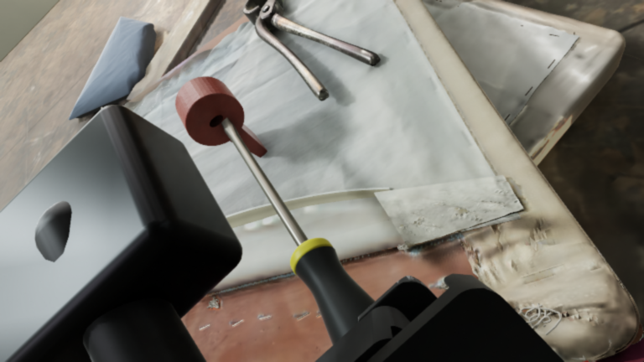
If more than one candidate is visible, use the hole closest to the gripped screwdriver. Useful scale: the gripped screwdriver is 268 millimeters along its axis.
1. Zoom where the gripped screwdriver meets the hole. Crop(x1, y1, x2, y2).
crop(170, 80, 270, 180)
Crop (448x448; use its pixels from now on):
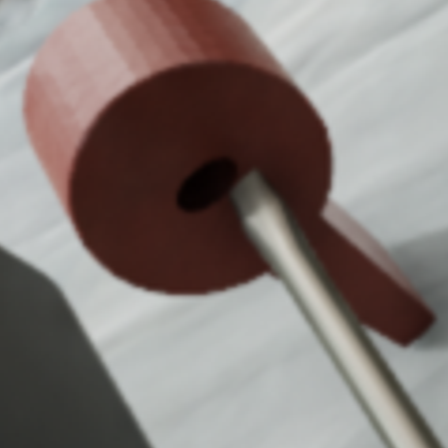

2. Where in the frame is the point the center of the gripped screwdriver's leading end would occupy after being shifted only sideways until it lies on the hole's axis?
(211, 192)

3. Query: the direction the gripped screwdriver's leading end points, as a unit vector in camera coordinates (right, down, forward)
[-0.49, -0.60, 0.64]

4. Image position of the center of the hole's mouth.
(207, 185)

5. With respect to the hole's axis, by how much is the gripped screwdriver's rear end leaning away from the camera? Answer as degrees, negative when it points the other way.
-1

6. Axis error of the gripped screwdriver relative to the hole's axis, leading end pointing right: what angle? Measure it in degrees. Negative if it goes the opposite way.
1

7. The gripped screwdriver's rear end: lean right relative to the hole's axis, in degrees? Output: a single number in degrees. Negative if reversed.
-1

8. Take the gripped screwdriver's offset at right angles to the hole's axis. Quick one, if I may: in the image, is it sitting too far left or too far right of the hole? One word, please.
right

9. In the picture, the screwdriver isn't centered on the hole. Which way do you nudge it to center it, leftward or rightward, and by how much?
Leftward, 5.8 mm

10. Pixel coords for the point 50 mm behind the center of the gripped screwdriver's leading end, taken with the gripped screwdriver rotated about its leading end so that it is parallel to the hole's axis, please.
(341, 326)

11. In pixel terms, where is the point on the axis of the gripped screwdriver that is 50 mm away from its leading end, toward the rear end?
(336, 326)

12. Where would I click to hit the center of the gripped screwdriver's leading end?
(242, 182)
